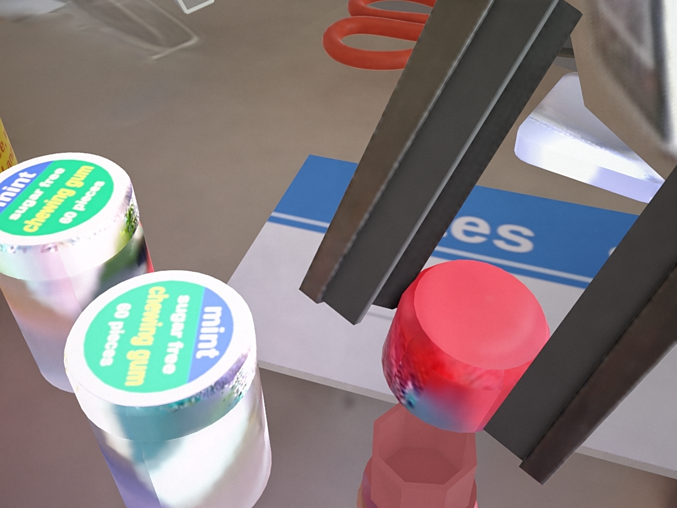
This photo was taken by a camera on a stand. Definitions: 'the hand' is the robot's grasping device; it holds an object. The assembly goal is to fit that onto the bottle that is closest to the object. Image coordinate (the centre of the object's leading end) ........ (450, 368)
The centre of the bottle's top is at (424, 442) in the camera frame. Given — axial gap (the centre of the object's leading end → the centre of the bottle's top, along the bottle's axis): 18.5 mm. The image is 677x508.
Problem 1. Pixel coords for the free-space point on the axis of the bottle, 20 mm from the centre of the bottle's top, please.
(430, 385)
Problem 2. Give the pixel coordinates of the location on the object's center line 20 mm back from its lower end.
(481, 309)
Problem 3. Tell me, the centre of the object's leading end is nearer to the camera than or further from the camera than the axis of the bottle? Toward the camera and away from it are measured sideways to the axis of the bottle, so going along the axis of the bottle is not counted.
Further
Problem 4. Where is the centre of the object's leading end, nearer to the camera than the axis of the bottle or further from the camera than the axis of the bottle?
Further
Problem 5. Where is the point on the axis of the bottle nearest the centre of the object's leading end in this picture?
(430, 390)
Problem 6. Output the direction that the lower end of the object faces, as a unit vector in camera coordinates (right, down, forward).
[-0.16, 0.66, 0.74]
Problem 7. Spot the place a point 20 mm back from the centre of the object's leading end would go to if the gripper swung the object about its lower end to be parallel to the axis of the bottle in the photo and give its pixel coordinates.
(460, 300)
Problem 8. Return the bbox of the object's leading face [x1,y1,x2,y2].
[381, 311, 519, 433]
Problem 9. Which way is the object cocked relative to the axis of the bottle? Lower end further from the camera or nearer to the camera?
Further
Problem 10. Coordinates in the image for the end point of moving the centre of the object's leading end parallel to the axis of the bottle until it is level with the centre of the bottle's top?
(443, 421)
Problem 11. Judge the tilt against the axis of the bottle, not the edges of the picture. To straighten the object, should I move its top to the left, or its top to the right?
Top to the left
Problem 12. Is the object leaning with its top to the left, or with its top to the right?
Top to the right
